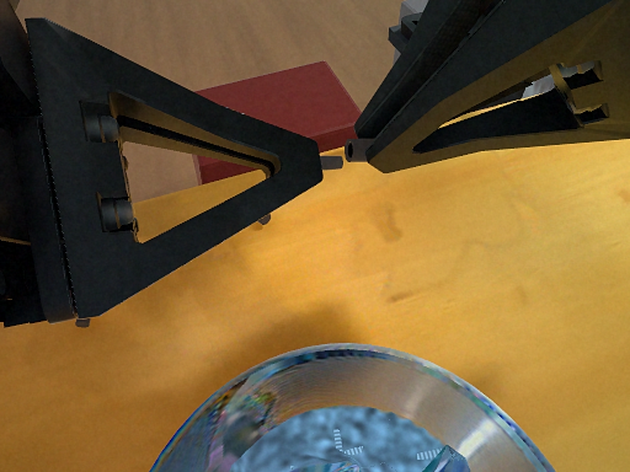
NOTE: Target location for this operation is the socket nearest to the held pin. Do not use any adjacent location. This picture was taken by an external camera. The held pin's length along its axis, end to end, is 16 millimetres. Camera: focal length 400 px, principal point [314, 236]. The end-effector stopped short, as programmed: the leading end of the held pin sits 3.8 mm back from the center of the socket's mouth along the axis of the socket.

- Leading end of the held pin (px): [340, 162]
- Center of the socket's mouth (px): [349, 150]
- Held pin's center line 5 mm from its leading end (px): [327, 162]
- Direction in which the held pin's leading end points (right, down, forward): [0.95, -0.09, 0.31]
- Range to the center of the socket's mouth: 14.8 cm
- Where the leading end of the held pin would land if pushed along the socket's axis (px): [350, 162]

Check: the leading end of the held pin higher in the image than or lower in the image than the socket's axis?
Lower

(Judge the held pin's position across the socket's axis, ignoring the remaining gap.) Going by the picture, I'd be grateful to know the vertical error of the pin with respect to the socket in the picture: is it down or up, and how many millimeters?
Down, 4 mm

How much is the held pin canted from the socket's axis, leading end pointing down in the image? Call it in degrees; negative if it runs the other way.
-1
